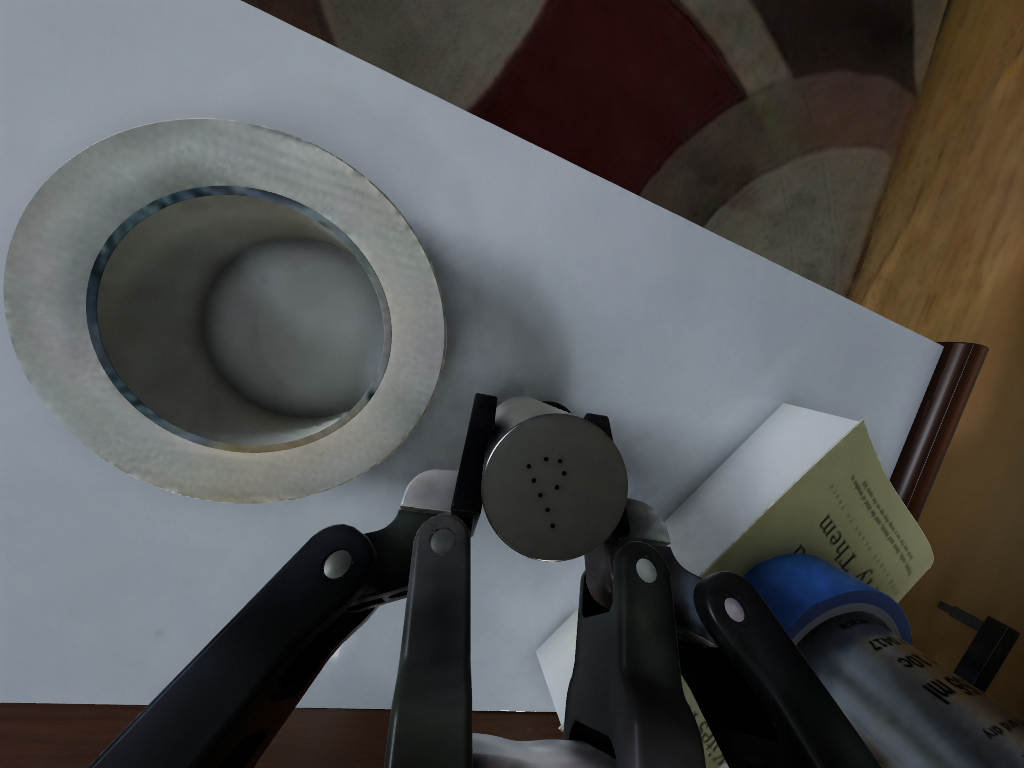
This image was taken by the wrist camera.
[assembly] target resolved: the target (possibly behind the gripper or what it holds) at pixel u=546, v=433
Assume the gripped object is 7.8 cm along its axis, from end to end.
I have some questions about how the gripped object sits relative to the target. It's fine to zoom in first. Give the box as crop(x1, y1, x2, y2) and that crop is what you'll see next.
crop(400, 300, 670, 570)
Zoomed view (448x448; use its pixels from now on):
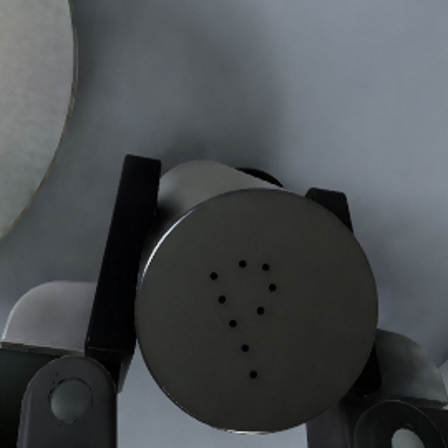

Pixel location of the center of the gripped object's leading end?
(201, 215)

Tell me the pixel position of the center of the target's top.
(243, 220)

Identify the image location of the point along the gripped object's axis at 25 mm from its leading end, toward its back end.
(211, 232)

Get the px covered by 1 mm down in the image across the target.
3.2

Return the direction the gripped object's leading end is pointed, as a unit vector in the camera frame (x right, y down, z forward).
[-0.06, -0.01, 1.00]

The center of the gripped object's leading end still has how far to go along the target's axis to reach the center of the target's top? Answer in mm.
8.4 mm

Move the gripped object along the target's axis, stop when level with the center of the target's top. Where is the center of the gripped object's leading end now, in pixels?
(195, 207)

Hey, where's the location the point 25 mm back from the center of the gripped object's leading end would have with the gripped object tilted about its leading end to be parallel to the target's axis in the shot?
(226, 244)

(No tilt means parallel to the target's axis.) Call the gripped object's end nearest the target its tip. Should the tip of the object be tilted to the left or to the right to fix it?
The tip should be tilted to the left.

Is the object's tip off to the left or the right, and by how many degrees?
The right, 8°

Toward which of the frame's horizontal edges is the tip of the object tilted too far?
Toward the bottom edge

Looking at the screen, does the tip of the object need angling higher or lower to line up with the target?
Higher

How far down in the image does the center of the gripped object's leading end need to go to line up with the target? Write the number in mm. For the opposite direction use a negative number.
5.0

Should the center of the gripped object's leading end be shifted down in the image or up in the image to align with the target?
Down
